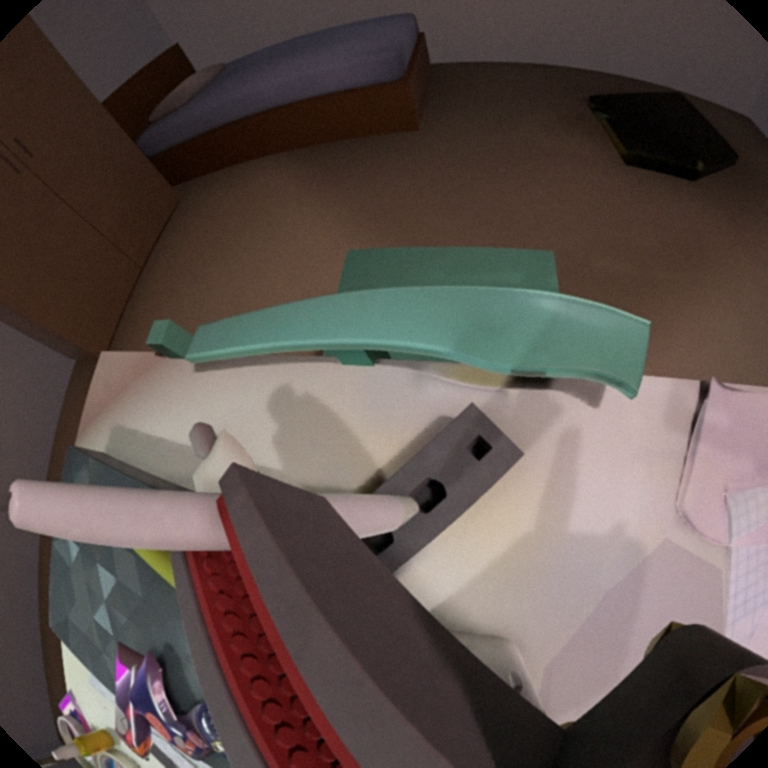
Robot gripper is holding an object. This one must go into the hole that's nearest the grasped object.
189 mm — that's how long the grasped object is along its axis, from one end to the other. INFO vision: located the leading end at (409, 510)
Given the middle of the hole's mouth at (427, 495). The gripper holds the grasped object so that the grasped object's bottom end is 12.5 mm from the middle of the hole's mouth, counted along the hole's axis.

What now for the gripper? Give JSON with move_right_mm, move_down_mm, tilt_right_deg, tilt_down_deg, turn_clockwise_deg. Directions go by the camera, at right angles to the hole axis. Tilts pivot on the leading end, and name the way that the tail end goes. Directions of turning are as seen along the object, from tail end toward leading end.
{"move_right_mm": 6.5, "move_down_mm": -6.9, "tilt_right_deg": 10, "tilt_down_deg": -2, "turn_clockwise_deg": 0}

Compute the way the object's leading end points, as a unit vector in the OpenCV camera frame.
[0.40, 0.29, 0.87]

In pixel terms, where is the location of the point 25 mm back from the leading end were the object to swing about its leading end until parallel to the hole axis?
(398, 511)

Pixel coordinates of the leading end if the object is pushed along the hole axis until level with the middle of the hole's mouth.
(413, 510)

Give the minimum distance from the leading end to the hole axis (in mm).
9.5
